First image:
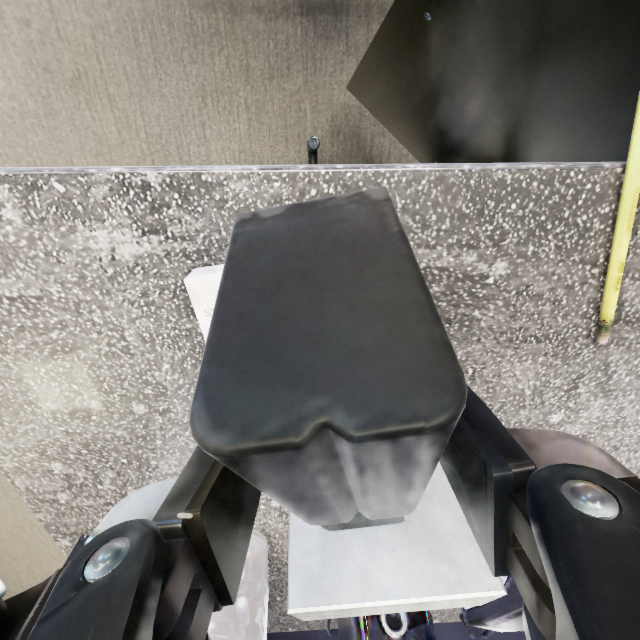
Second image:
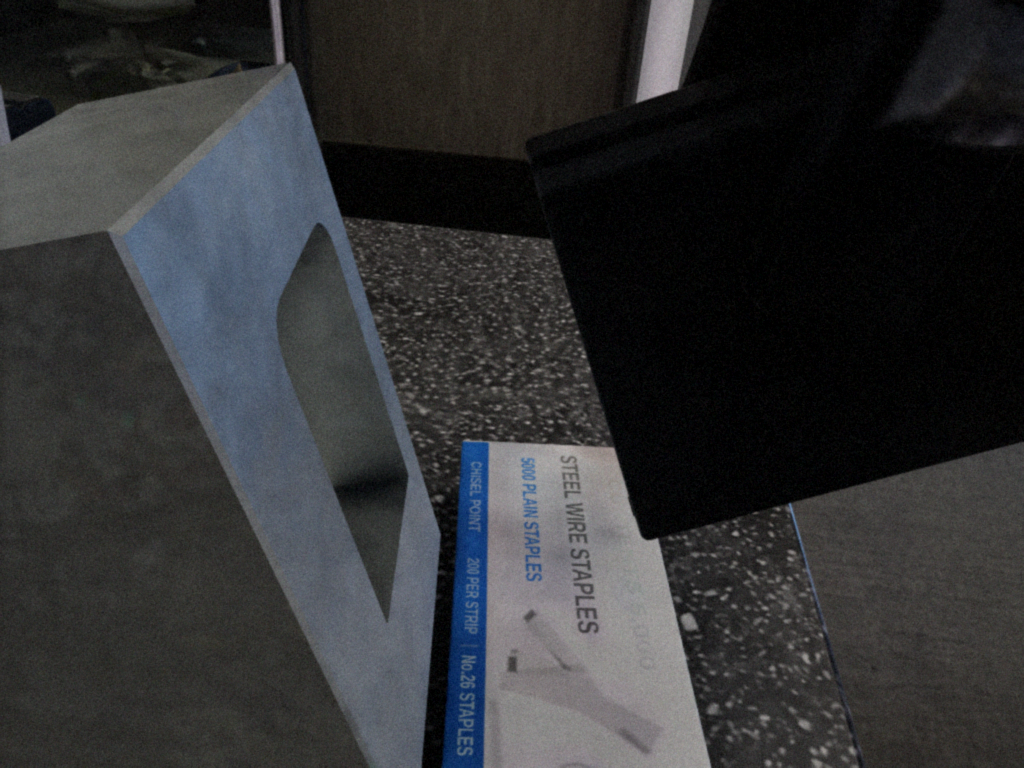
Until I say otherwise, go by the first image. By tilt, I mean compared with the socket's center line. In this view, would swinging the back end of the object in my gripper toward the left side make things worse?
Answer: Yes
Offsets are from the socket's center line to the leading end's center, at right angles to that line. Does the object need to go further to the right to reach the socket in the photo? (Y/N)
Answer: Y
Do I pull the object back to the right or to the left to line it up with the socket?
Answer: right
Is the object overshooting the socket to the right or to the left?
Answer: left
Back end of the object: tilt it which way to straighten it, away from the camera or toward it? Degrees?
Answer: Away from the camera, 7°
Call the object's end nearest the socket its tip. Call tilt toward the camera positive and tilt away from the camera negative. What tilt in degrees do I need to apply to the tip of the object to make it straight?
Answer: +7°
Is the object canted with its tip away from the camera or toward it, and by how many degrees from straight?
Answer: Tip away from the camera, 7°
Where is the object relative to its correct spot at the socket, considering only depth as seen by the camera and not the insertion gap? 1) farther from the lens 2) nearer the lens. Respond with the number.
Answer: 2
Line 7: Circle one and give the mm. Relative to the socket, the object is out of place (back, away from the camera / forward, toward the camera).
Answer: Forward, toward the camera, 7.6 mm
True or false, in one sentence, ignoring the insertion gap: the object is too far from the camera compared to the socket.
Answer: False, it is not too far from the camera.
